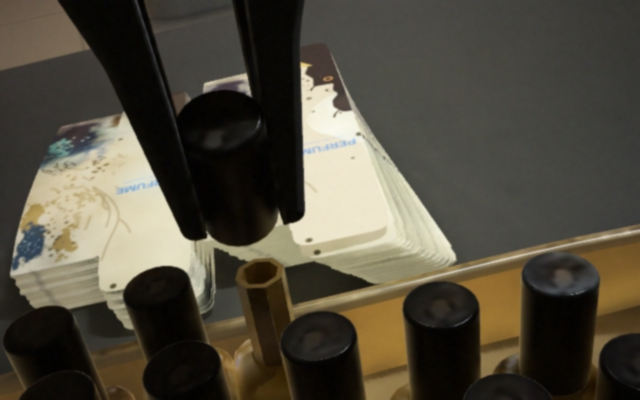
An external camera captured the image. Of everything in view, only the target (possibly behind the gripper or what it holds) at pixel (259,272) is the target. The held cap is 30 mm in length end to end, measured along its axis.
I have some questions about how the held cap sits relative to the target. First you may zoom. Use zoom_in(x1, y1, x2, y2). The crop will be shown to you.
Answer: zoom_in(140, 10, 530, 400)
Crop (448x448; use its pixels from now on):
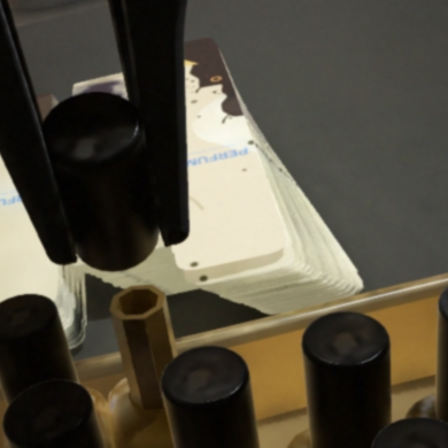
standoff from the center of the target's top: 23 mm
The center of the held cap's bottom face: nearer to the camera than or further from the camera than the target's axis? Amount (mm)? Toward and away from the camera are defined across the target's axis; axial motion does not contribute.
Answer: nearer, 10 mm
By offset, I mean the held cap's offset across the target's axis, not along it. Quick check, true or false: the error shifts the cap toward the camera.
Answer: True
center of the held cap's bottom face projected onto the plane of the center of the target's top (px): (138, 332)
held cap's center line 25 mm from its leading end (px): (95, 145)
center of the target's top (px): (137, 301)
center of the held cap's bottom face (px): (116, 237)
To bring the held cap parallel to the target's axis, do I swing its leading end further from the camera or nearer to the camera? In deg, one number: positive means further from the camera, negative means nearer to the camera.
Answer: -22
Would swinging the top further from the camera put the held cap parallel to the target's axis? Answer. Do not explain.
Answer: yes
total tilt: 22 deg
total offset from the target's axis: 10 mm
